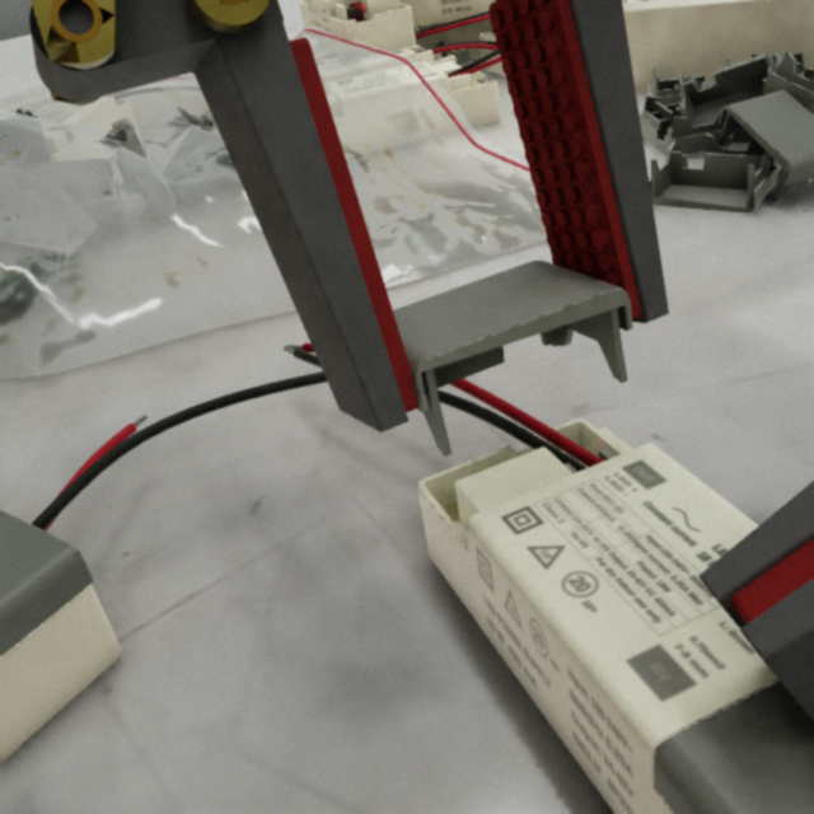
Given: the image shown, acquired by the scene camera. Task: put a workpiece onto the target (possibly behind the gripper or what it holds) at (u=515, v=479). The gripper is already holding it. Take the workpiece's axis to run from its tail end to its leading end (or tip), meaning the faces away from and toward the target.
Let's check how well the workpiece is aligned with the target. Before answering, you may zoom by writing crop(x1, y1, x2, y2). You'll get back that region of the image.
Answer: crop(350, 200, 670, 520)
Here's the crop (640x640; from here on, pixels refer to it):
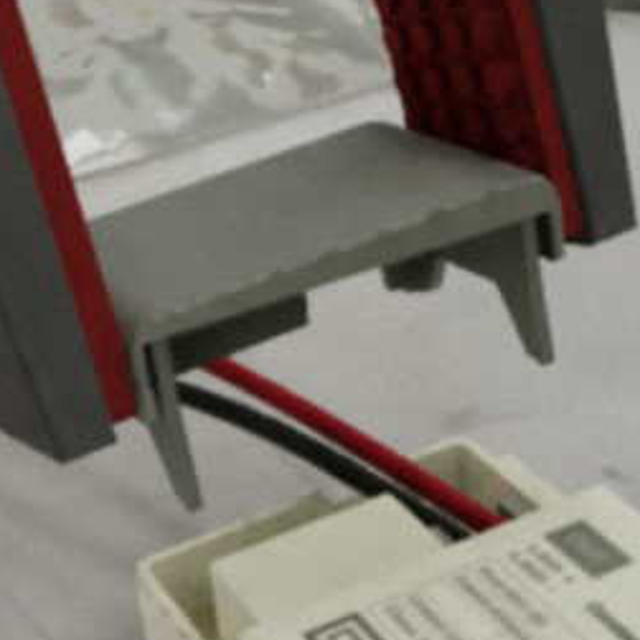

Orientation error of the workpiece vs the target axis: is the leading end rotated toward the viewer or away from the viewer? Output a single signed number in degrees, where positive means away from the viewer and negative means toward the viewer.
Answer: -6.5

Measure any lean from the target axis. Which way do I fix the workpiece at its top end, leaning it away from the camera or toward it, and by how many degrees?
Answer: Toward the camera, 6.5°

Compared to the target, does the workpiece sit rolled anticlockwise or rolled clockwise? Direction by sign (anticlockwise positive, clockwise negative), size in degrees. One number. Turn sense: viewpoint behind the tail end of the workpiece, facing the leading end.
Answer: 2.2

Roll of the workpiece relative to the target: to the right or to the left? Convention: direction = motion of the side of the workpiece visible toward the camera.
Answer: Right

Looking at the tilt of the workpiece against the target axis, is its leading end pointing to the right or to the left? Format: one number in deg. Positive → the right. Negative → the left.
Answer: 3.5

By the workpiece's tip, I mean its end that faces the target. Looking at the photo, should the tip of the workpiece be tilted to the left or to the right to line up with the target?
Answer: To the left.

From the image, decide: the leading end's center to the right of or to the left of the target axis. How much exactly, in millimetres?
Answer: 0 mm

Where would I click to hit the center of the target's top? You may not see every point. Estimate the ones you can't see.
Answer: [331, 559]

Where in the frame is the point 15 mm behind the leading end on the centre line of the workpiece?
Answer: [285, 235]

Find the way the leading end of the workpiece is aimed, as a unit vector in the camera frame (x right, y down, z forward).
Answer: [0.20, 0.88, 0.43]

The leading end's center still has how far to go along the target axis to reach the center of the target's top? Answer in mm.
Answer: 18 mm

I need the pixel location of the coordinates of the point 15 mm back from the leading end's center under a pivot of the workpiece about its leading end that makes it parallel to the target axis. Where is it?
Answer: [296, 242]

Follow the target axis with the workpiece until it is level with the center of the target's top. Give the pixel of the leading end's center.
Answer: [329, 556]

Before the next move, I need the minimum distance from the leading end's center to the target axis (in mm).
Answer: 0 mm
